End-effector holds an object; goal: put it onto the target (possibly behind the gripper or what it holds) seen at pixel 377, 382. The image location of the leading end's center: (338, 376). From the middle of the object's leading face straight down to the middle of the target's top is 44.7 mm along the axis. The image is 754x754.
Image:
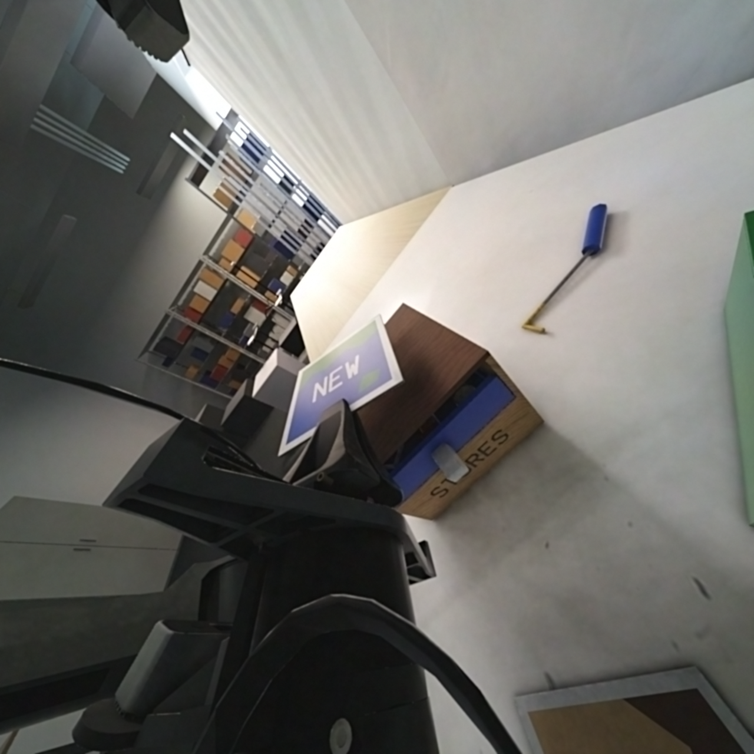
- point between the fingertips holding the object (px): (337, 411)
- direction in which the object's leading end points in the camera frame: [0.57, 0.62, 0.55]
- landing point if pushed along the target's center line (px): (372, 396)
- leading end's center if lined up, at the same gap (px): (345, 361)
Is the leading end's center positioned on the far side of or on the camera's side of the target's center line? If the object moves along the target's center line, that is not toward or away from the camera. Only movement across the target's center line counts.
camera's side
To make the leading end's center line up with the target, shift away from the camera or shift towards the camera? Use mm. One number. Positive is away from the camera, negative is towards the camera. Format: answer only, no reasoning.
5.3
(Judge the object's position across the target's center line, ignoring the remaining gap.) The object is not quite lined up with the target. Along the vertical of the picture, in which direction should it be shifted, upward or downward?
Upward
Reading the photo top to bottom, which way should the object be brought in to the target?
Toward the top
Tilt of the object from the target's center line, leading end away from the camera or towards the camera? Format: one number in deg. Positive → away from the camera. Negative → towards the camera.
1
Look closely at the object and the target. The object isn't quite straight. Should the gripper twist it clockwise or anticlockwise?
anticlockwise
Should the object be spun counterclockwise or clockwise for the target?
Counterclockwise
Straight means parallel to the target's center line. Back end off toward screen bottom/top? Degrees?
Toward screen top, 11°
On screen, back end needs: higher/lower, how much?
Lower, 11°
